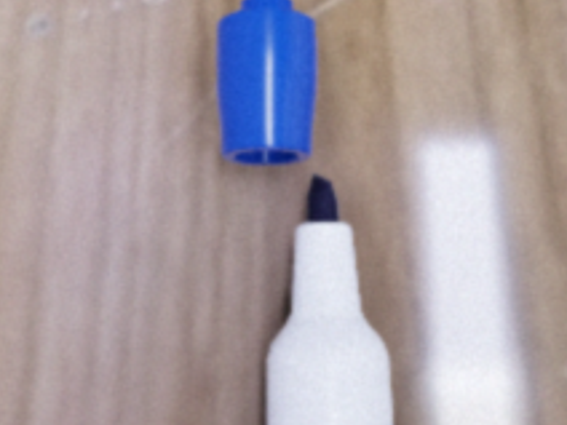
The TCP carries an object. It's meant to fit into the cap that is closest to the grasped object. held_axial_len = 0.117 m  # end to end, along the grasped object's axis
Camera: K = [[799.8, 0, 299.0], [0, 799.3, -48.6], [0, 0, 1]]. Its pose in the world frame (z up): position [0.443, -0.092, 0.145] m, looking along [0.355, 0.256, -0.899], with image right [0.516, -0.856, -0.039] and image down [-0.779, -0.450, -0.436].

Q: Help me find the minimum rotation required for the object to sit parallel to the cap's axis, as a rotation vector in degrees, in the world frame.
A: [0, -1, 0]
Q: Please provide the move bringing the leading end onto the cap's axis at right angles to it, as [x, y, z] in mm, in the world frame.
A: [-4.6, 7.4, -2.1]
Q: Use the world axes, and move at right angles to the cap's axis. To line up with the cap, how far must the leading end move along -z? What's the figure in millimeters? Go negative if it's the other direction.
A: 2.1
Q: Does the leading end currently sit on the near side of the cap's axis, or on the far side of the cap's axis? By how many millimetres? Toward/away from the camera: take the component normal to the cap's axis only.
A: near side, 2.5 mm
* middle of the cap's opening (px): [266, 157]
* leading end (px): [318, 171]
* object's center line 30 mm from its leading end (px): [324, 378]
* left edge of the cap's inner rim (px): [234, 157]
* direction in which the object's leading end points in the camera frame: [-0.02, -0.89, 0.45]
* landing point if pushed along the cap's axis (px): [317, 153]
